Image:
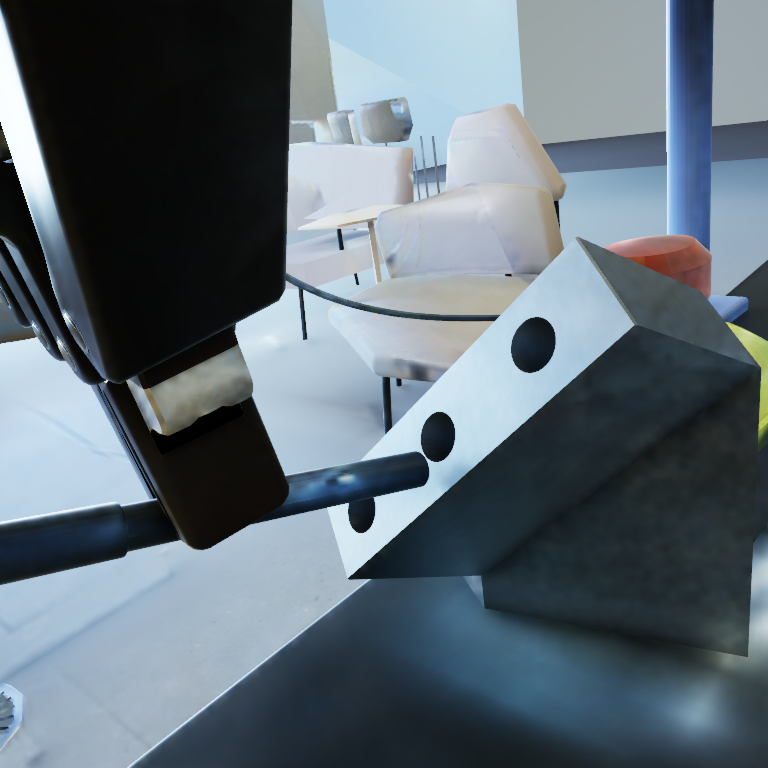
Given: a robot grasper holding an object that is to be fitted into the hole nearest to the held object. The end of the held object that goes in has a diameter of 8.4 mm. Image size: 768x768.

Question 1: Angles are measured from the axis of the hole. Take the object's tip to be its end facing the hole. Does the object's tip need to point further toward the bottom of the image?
Yes
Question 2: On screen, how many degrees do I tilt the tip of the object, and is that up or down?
13°, down
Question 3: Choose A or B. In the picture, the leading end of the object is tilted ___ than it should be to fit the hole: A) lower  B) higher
B
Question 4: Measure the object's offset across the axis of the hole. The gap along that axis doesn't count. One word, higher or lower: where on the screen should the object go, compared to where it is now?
higher
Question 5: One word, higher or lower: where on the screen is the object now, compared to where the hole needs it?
lower
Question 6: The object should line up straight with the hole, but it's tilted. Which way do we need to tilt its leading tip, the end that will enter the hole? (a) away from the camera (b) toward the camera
a
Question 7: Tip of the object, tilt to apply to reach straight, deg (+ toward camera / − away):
-3°
